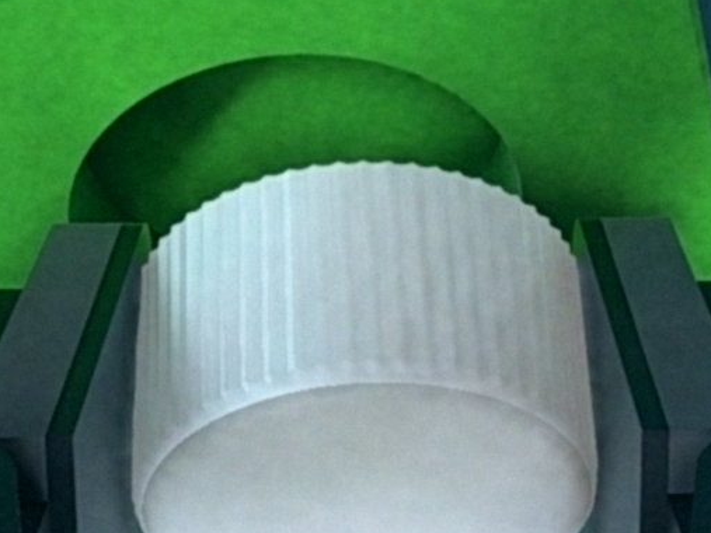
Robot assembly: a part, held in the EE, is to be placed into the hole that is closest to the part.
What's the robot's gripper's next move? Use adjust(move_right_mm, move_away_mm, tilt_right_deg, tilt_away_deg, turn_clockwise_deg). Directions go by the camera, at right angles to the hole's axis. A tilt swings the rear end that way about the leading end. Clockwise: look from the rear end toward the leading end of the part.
adjust(-4.2, -2.2, 1, -4, 0)

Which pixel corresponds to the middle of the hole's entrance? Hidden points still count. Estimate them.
[297, 218]

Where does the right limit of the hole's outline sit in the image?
[522, 204]

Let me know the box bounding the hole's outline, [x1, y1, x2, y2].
[68, 54, 520, 361]

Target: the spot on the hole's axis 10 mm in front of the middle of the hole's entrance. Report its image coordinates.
[301, 323]

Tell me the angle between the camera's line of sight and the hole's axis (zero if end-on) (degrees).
48°

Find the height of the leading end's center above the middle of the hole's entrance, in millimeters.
6.5 mm

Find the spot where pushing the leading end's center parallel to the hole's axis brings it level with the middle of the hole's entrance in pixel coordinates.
[354, 234]

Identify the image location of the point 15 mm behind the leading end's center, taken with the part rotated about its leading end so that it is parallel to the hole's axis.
[370, 471]

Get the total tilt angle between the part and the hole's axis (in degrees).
4°
